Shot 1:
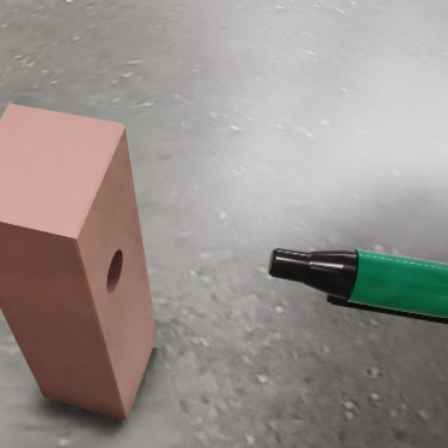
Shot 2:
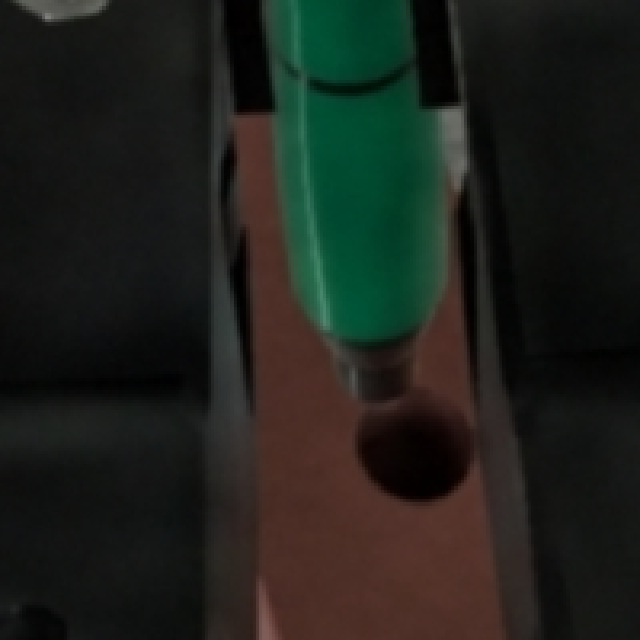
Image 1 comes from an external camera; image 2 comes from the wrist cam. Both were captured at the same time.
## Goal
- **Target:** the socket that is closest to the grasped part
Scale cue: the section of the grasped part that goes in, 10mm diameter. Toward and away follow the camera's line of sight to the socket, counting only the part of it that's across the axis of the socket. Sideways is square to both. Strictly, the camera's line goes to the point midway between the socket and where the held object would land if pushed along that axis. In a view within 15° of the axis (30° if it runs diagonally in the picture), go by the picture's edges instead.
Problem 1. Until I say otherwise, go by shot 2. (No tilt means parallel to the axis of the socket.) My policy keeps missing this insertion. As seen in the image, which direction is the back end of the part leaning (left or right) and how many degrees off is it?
Left, 12 degrees

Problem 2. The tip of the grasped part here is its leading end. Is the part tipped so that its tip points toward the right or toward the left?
Its tip points toward the right.

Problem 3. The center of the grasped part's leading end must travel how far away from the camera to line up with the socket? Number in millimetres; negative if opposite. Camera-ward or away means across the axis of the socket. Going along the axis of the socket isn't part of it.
9

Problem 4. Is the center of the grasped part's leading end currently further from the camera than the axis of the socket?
No
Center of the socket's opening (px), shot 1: (114, 271)
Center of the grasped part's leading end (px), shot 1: (270, 261)
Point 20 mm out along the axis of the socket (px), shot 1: (198, 291)
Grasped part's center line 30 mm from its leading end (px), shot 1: (408, 284)
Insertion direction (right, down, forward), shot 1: [-0.93, -0.23, 0.29]
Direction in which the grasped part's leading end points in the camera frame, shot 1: [-0.98, -0.17, 0.09]
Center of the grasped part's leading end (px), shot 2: (377, 371)
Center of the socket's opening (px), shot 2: (415, 443)
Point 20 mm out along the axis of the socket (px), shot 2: (456, 367)
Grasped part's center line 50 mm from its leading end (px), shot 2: (351, 51)
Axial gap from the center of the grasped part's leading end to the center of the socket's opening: 33 mm
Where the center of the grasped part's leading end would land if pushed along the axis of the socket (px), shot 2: (316, 499)
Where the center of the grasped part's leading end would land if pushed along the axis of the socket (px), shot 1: (127, 230)

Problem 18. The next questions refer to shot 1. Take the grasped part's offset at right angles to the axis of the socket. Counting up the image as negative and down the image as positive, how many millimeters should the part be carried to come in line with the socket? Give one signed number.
+10 mm

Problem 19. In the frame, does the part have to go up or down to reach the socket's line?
It has to go down in the frame.
